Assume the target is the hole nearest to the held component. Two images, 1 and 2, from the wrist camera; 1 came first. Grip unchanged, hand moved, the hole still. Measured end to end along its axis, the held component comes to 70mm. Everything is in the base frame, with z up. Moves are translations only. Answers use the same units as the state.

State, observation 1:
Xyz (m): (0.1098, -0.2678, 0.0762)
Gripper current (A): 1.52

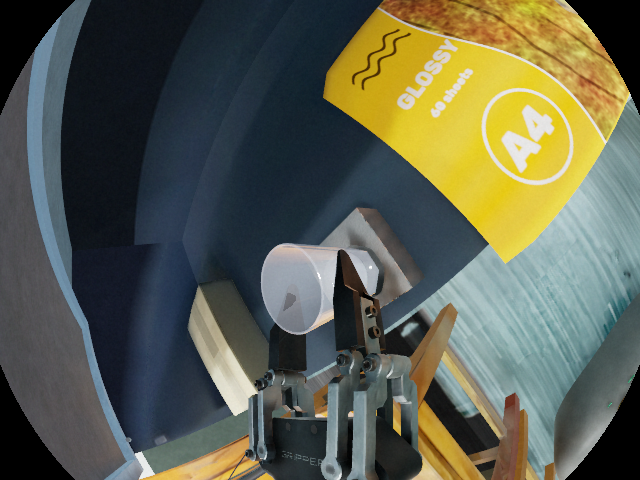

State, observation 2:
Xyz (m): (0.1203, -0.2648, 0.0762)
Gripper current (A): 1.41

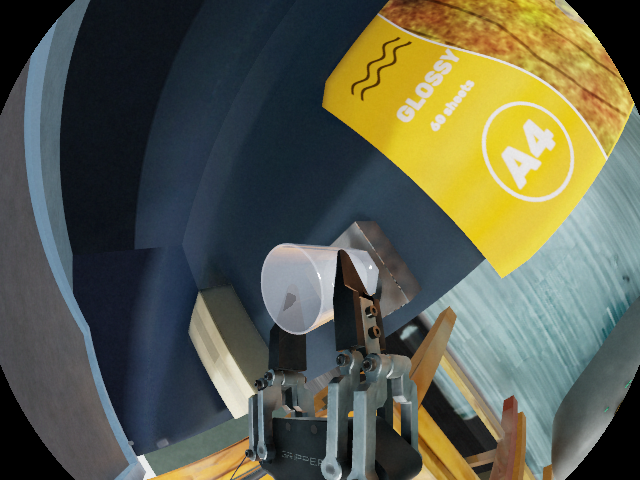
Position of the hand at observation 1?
(0.1098, -0.2678, 0.0762)
